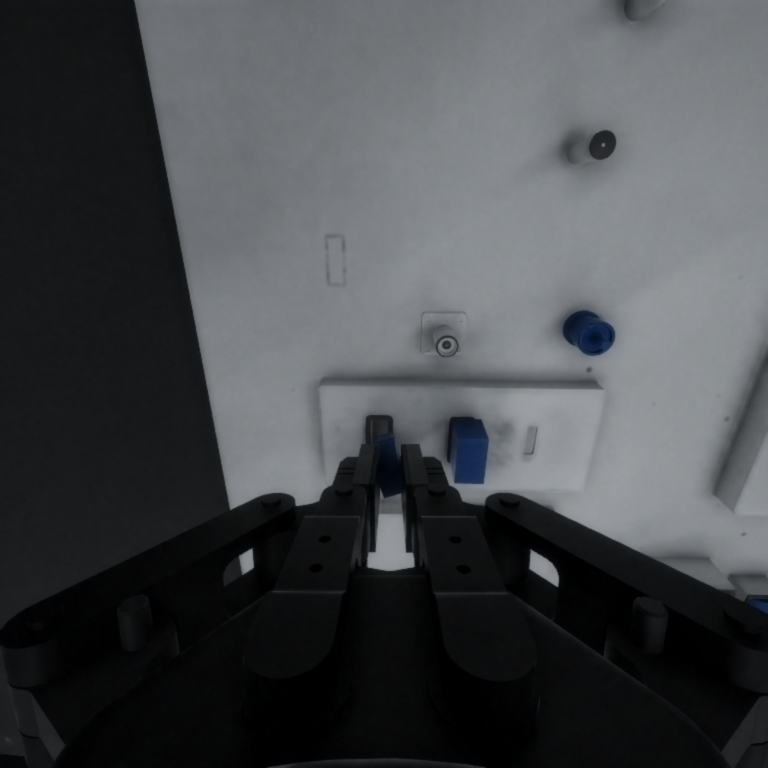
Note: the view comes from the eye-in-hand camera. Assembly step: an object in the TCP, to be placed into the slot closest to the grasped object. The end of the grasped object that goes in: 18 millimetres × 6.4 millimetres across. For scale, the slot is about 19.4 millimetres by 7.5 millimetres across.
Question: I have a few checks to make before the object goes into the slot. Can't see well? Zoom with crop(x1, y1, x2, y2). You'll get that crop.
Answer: crop(310, 380, 450, 520)
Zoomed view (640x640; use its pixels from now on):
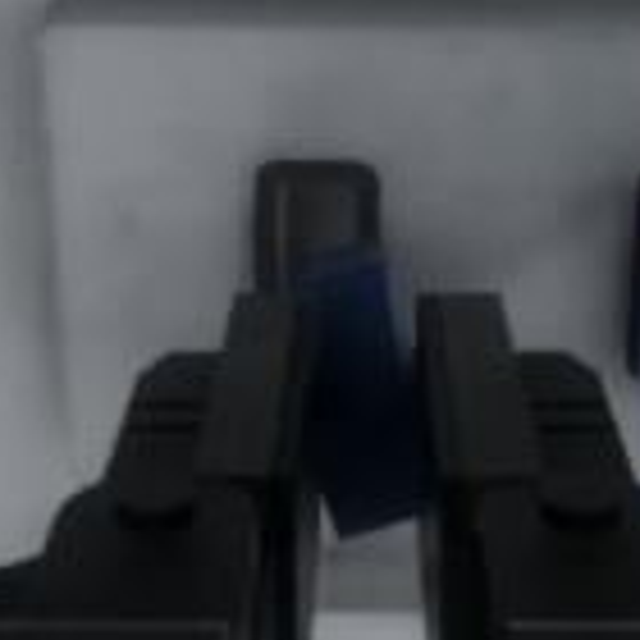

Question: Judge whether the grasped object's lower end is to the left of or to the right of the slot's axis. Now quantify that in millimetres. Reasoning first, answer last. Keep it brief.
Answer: Leading end at [368, 335], slot at [316, 272]
Gap along the axis ≈ 7.4 mm
Pushed straight in, it lands at [370, 292]
Its miss has a component of 54.6 px to the right
Scale that way ≈ 10.59 px/mm
Offset = 54.6 / 10.59 = 5.2 mm
So: Right, 5.2 mm

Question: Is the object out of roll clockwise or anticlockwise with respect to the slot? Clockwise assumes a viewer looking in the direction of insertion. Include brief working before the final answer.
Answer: Across its leading end, its midline runs from [335, 345] to [402, 325]
Matched to the slot, that would run from [333, 335] to [404, 336]
So it's rolled about 19° anticlockwise
So: Anticlockwise

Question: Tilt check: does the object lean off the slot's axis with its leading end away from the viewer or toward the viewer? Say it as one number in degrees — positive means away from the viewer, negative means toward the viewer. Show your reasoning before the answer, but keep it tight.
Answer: Leading end at [368, 335]
20 mm back along its center line: [369, 433]
If it were straight, that would be at [363, 472]
The difference has a component of 36.7 px toward the viewer
At about 10.15 px/mm, that's 36.7 / 10.15 = 3.6 mm
Its back end leans asin(3.6 / 20) = 10° that way, so its leading end points away from the viewer
So: 10

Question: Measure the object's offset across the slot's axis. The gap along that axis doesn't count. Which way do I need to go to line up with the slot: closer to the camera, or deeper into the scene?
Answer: Closer to the camera.

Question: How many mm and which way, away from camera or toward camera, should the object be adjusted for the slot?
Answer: 1.8 mm toward the camera.

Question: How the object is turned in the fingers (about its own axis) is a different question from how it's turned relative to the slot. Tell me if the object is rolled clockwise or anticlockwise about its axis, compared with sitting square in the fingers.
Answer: Anticlockwise
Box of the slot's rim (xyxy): [275, 180, 357, 359]
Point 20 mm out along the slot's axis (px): [306, 396]
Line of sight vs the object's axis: 23 degrees
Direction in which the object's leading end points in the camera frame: [0.01, -0.23, 0.97]
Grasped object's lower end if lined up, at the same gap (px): [313, 315]
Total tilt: 10 degrees
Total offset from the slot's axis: 5.5 mm
